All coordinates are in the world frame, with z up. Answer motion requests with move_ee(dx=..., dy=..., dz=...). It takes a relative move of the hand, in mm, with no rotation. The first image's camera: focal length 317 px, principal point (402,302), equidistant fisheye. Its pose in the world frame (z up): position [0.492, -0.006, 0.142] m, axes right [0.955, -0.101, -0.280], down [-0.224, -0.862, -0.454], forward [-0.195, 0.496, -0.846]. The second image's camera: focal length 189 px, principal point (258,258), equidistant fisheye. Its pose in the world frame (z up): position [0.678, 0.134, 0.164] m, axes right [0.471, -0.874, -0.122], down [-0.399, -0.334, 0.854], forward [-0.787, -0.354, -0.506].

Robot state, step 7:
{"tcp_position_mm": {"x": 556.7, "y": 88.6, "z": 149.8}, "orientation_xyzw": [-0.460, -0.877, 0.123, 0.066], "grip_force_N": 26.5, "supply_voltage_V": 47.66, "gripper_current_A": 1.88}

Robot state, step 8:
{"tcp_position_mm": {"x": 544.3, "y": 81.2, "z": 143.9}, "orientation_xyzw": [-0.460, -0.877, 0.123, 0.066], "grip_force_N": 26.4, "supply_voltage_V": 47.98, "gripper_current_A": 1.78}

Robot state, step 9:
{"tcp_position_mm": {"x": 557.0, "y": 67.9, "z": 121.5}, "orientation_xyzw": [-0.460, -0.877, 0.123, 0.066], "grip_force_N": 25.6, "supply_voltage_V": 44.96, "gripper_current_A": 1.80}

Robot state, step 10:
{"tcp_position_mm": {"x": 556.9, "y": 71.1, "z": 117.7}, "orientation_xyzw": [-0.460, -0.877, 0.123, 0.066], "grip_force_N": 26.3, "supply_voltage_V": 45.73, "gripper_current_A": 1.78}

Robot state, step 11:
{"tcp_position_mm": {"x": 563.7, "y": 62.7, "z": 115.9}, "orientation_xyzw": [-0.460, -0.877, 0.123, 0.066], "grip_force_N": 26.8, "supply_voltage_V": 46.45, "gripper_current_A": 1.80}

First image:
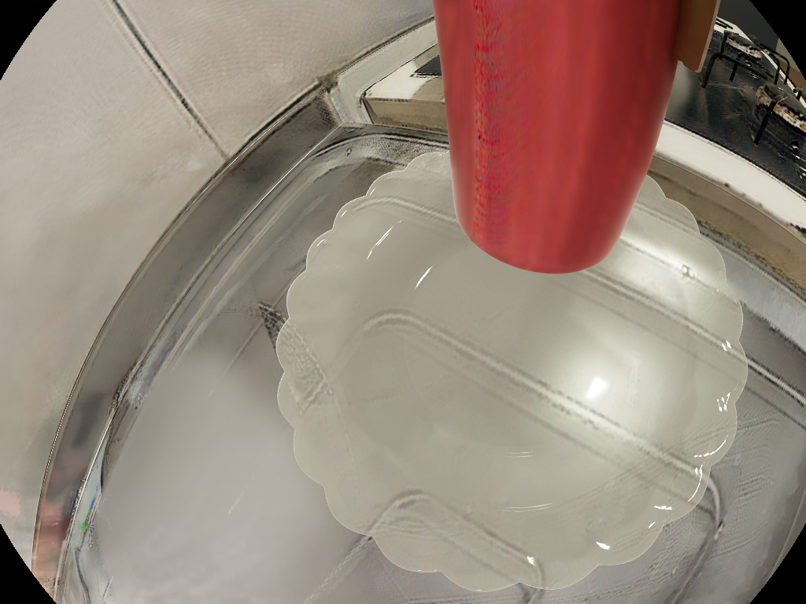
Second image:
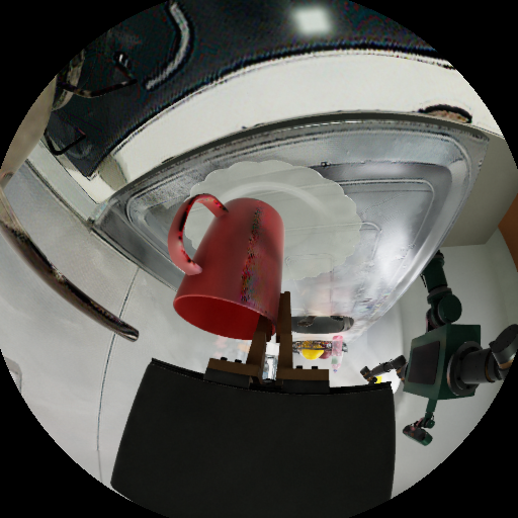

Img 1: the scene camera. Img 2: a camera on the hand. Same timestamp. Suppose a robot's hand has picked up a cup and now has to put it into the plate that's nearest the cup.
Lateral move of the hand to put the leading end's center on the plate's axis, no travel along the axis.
move_ee(dx=-19.9, dy=-35.7, dz=0.0)
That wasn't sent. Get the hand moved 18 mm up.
move_ee(dx=0.0, dy=0.0, dz=18.0)
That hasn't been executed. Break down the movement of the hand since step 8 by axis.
{"x": 19.4, "y": -18.5, "z": -28.0}
